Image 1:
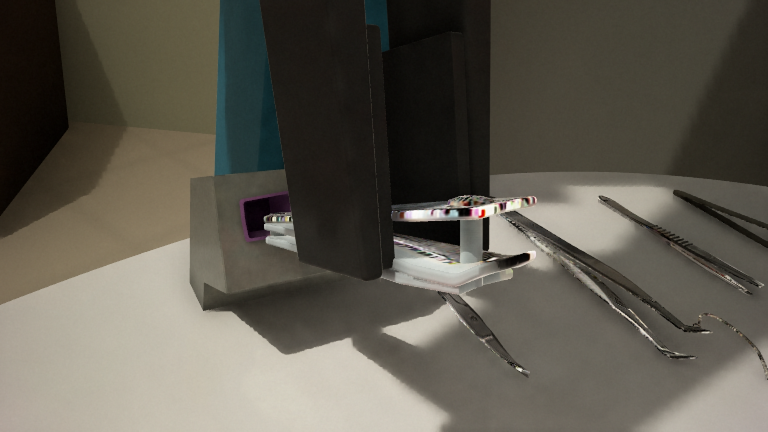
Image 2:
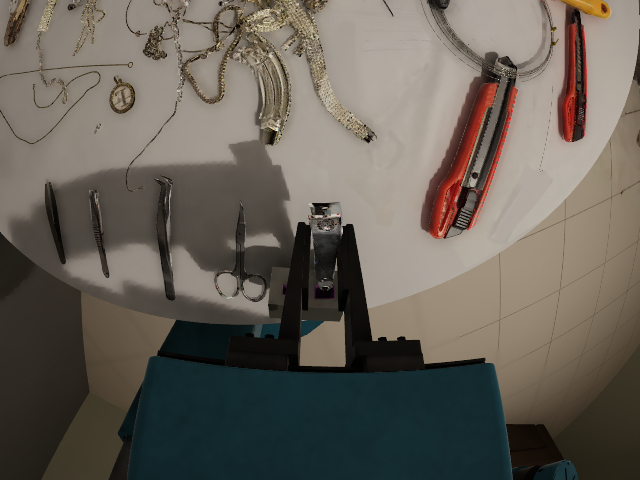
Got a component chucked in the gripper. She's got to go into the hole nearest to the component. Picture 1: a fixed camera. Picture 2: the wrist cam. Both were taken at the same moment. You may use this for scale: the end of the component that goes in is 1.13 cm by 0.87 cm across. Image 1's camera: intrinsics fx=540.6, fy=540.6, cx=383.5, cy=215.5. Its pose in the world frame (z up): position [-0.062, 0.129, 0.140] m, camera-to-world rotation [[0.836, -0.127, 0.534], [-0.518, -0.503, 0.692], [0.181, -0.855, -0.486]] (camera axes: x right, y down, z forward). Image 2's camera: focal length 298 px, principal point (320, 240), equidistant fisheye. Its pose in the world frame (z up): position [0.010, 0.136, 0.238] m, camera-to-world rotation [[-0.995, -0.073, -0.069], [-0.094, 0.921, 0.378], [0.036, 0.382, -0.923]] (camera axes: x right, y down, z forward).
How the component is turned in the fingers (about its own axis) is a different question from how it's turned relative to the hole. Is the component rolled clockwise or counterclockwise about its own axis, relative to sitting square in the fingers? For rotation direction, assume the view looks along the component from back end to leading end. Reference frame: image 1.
clockwise
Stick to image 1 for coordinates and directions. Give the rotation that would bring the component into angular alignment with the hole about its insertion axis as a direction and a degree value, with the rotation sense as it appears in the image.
anticlockwise 3 deg
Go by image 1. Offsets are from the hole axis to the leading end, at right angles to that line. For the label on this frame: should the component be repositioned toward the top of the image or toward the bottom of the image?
Top
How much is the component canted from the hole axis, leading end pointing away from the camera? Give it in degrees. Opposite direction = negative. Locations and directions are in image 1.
-6
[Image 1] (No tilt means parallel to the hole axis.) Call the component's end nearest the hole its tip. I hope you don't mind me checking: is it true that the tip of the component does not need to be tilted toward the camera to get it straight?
Yes
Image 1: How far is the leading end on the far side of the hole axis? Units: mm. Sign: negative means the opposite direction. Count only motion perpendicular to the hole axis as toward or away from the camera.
1
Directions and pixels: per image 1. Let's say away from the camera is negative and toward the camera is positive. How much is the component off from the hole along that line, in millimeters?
-1 mm
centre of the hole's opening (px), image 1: (268, 215)
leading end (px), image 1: (273, 226)
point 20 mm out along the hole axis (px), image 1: (299, 218)
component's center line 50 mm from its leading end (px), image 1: (393, 239)
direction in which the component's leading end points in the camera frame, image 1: [-0.62, -0.03, 0.78]
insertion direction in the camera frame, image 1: [-0.54, -0.03, 0.84]
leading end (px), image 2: (325, 286)
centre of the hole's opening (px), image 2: (324, 292)
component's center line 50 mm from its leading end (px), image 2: (326, 240)
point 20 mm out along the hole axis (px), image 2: (328, 277)
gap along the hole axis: 3 mm
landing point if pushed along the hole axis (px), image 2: (324, 288)
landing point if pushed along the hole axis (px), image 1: (270, 226)
